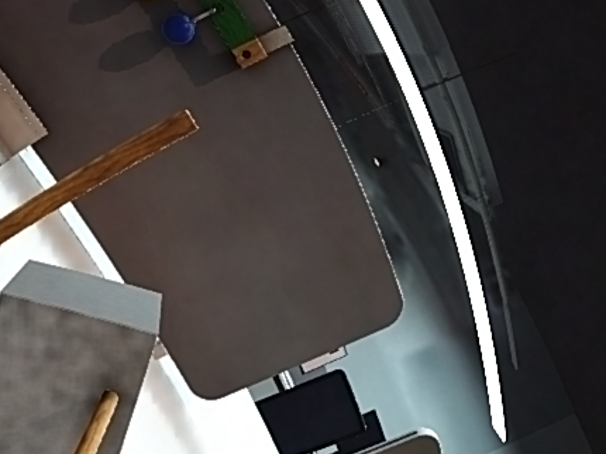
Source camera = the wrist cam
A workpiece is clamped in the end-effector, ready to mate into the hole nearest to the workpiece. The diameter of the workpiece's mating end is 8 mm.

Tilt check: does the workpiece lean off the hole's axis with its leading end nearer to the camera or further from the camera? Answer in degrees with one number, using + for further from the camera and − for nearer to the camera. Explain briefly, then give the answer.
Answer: Leading end at (110,396)
30 mm back along its center line: (97,425)
If it were straight, that would be at (103,427)
The difference has a component of 0.6 px nearer to the camera
At about 1.87 px/mm, that's 0.6 / 1.87 = 0.3 mm
Its rear end leans asin(0.3 / 30) = 1° that way, so its leading end points further from the camera
Answer: 1

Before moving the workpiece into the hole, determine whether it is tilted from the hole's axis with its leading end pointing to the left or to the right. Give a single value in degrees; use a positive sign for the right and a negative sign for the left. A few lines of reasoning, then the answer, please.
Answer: Leading end at (110,396)
30 mm back along its center line: (97,425)
If it were straight, that would be at (103,427)
The difference has a component of 6.0 px to the left
At about 2.19 px/mm, that's 6.0 / 2.19 = 2.7 mm
Its rear end leans asin(2.7 / 30) = 5° that way, so its leading end points to the right
Answer: 5
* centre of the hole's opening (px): (110,397)
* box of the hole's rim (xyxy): [101, 389, 118, 405]
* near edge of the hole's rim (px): (111,390)
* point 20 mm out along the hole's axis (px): (105,417)
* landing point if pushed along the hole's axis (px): (111,395)
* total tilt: 5°
